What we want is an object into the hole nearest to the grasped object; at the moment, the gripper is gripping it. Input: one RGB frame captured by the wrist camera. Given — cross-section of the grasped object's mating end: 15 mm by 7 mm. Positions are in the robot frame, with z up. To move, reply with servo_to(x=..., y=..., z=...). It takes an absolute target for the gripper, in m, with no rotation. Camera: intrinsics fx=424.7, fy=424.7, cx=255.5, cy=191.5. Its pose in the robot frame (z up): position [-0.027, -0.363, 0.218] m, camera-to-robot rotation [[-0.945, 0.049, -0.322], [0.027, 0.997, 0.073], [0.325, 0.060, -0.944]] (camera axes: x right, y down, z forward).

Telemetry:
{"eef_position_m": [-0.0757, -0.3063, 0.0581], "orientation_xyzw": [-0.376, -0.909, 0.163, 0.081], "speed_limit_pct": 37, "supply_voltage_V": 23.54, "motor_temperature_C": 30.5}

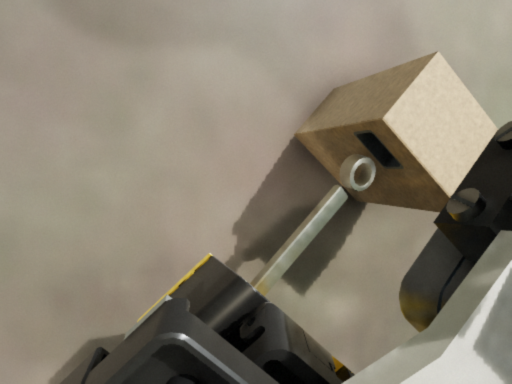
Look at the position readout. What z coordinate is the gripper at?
0.0581 m
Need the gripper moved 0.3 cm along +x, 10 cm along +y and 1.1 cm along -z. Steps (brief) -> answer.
Now at [-0.0757, -0.3063, 0.0581]
Move by [0.0030, 0.1000, -0.0110]
x: -0.0757 + 0.0030 = -0.0727
y: -0.3063 + 0.1000 = -0.2063
z: 0.0581 - 0.0110 = 0.0471
Final answer: servo_to(x=-0.0727, y=-0.2063, z=0.0471)
